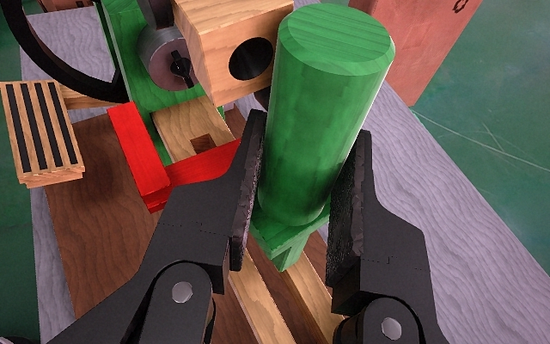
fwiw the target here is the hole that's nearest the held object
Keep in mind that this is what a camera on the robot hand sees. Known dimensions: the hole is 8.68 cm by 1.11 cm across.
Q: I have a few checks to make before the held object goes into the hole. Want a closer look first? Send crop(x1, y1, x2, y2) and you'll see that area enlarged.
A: crop(80, 14, 410, 344)
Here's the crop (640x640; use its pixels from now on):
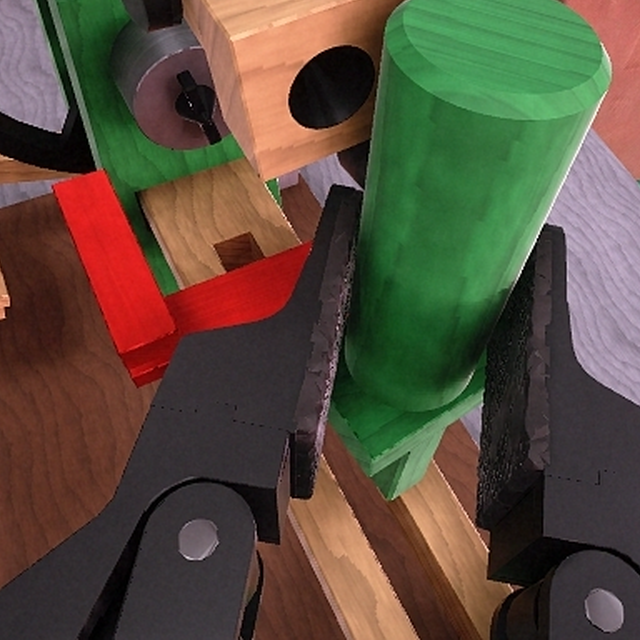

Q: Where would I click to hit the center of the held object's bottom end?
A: (379, 454)

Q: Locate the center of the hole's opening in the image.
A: (361, 476)

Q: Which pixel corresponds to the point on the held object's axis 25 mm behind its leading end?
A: (394, 404)

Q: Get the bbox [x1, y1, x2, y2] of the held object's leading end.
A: [336, 410, 423, 503]

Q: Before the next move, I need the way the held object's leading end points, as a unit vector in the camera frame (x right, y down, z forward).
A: [-0.11, 0.58, 0.81]

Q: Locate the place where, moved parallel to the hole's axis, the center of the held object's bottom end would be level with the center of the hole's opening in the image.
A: (378, 459)

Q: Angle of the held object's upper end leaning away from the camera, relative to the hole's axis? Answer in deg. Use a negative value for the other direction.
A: 4

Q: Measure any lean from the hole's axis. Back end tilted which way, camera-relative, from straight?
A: Away from the camera.

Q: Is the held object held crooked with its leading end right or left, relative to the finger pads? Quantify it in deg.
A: 0°

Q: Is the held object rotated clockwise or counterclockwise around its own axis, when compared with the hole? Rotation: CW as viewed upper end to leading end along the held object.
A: counterclockwise

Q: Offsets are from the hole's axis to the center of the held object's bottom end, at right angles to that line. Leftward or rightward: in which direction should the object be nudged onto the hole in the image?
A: Leftward

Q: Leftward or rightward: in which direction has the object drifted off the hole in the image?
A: Rightward

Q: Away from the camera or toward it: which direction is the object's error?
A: Away from the camera.

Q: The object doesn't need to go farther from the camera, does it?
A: No, it doesn't.

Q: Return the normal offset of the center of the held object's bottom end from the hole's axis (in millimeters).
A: 6
